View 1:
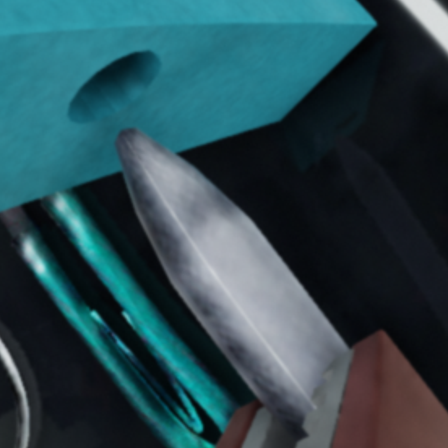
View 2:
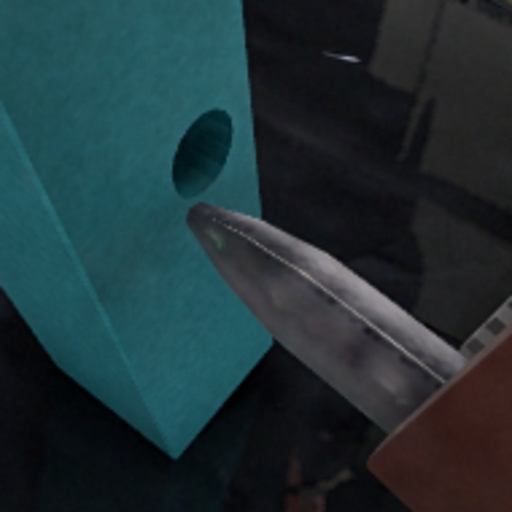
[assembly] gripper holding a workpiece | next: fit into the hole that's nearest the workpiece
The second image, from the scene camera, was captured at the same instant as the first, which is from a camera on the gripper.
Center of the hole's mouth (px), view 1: (115, 88)
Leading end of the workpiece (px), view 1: (120, 129)
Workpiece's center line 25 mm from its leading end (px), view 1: (262, 317)
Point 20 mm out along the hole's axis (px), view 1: (239, 249)
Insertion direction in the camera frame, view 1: [-0.61, -0.78, 0.13]
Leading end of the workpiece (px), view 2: (188, 208)
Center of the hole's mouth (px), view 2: (203, 154)
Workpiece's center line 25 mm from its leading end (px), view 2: (363, 351)
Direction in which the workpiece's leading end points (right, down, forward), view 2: [-0.73, -0.60, 0.32]
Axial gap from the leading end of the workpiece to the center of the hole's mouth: 1.7 mm
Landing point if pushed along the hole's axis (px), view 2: (177, 201)
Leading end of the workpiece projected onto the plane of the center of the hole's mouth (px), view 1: (111, 117)
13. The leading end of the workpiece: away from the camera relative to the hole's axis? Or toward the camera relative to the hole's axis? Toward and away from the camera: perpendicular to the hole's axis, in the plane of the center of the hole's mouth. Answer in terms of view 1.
Away
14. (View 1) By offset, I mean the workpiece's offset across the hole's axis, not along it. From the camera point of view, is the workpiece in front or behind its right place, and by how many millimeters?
Behind, 5.6 mm
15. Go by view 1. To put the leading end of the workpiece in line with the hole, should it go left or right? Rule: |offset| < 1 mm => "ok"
Right
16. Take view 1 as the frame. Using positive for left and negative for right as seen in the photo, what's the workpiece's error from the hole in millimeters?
+2.2 mm
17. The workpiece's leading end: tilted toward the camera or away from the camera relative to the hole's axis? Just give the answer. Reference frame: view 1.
Toward
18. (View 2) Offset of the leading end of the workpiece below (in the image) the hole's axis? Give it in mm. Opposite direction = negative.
6.0
